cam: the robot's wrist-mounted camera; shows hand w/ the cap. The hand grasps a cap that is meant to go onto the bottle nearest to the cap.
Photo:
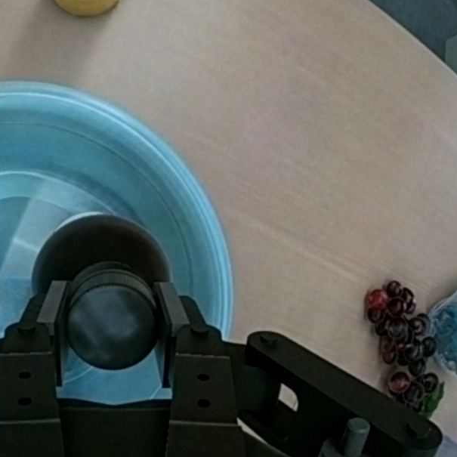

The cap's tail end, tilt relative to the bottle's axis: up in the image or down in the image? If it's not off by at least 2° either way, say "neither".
Down

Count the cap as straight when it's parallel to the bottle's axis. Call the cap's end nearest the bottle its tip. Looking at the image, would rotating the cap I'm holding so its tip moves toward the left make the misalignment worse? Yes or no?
No

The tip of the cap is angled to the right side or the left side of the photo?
It is angled to the right side.

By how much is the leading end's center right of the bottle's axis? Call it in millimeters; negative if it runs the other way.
0.5
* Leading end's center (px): [112, 311]
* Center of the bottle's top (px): [108, 304]
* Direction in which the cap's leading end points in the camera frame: [0.00, -0.14, 0.99]

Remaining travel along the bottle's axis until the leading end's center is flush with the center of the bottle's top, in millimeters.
Hard to tell from nearly end-on: about 0 to 17 mm. A side view would help.
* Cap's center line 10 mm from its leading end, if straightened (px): [115, 319]
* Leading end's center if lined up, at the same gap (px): [111, 311]
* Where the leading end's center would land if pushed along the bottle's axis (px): [110, 304]
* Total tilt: 7°
